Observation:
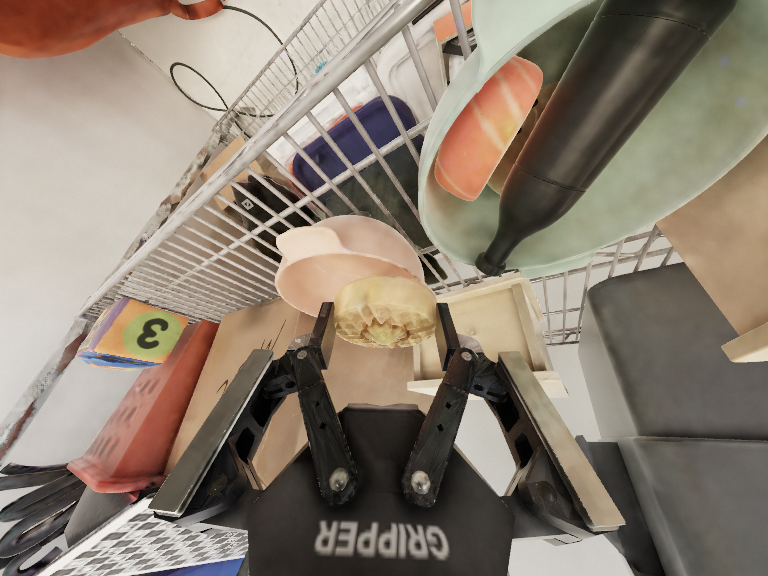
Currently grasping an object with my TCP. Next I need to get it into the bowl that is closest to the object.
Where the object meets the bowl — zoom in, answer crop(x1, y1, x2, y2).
crop(150, 30, 600, 480)
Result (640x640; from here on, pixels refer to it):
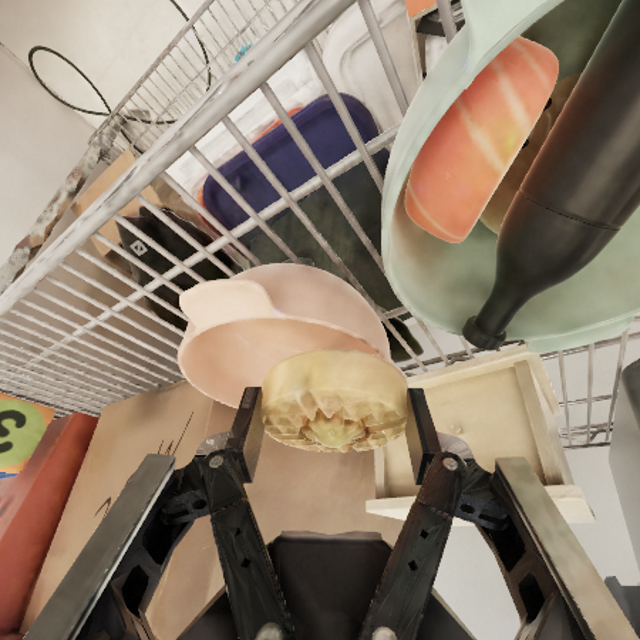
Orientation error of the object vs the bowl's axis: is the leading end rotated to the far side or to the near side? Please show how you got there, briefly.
Leading end at (334, 388)
30 mm back along its center line: (333, 443)
If it were straight, that would be at (333, 445)
The difference has a component of 1.4 px to the near side
At about 0.65 px/mm, that's 1.4 / 0.65 = 2.2 mm
Its rear end leans asin(2.2 / 30) = 4° that way, so its leading end points to the far side
Final answer: Far side
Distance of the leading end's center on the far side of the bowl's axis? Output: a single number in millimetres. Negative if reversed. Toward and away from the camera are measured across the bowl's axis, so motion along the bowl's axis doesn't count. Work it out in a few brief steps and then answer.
Leading end at (334, 388), bowl at (288, 381)
Gap along the axis ≈ 11.5 mm
Pushed straight in, it lands at (335, 369)
Its miss has a component of 15.0 px to the near side
Scale that way ≈ 0.86 px/mm
Offset = 15.0 / 0.86 = 17.4 mm
Final answer: -17.4
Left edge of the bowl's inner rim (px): (186, 374)
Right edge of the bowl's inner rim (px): (386, 387)
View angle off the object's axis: 59°
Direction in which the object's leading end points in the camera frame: [0.03, -0.83, 0.56]
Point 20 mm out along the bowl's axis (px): (284, 413)
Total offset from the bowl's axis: 31.1 mm
